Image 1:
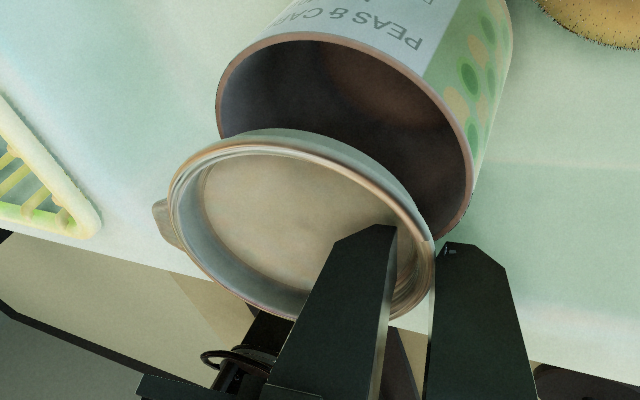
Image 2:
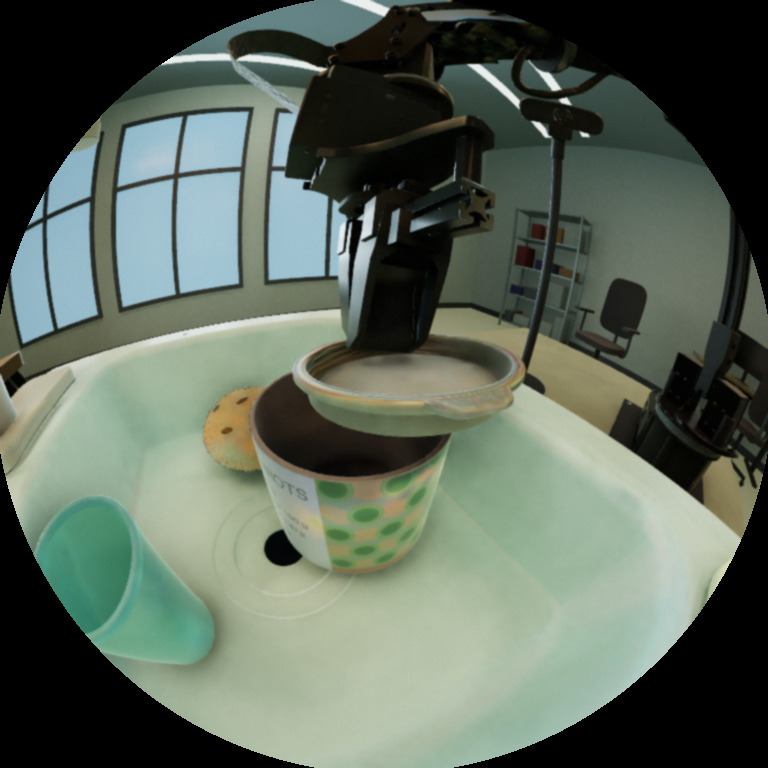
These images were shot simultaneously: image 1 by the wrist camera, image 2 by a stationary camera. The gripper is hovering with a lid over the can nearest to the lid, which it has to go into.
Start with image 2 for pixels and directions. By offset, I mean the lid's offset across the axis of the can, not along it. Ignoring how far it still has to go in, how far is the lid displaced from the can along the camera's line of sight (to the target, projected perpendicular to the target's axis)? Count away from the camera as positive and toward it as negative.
+0.8 mm
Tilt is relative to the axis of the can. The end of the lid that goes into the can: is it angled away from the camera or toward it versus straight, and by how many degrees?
Toward the camera, 7°
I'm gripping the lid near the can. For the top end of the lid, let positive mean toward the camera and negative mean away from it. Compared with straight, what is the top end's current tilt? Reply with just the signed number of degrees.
-7
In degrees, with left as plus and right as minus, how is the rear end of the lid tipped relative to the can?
+6°
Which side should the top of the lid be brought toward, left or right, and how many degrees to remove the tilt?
Right, 6°
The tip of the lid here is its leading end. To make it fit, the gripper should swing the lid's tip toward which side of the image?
Left
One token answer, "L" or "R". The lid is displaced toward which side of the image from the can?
R
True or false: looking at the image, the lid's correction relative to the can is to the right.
False
